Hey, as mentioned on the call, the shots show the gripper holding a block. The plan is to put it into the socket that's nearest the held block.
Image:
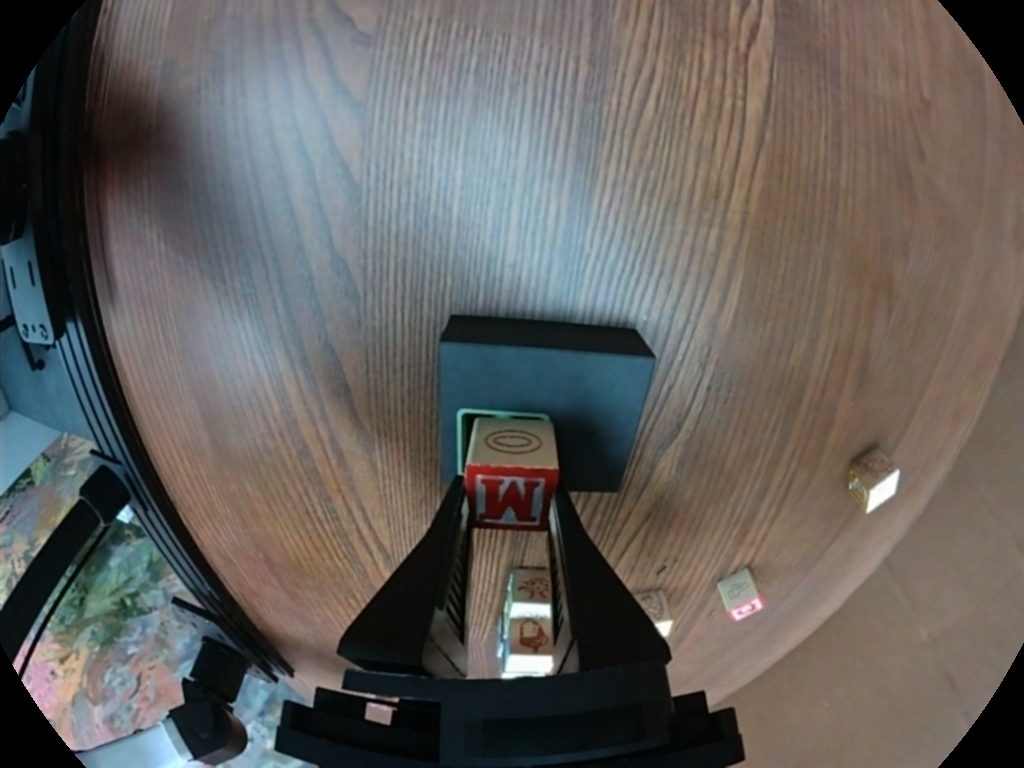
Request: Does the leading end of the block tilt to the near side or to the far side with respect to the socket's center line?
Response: Far side
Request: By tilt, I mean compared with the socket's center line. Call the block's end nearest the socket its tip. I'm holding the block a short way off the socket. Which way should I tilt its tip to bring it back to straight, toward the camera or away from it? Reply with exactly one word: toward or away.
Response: toward
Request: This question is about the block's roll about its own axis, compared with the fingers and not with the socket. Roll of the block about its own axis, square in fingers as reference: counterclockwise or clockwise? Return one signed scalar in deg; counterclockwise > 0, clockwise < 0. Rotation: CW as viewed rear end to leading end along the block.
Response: -4
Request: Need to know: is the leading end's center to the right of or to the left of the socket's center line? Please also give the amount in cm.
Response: Right, 0.46 cm
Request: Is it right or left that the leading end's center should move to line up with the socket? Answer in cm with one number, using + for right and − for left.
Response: -0.46
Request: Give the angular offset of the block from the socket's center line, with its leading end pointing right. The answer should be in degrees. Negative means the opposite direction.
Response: 1
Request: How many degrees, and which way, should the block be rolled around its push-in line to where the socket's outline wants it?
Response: 2° clockwise.
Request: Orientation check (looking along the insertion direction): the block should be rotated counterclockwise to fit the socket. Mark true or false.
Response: False
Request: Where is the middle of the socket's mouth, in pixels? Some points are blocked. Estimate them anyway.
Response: [501, 448]
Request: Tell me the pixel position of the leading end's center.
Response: [512, 450]
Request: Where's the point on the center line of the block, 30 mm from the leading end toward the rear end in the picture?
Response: [510, 501]
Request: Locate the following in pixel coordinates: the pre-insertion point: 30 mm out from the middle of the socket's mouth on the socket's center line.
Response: [498, 501]
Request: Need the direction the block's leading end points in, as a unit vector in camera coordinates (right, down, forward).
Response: [0.03, -0.44, 0.90]
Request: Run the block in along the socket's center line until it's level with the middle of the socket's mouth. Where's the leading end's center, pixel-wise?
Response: [512, 448]
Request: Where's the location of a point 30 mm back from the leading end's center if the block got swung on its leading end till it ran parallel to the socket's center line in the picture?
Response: [511, 504]
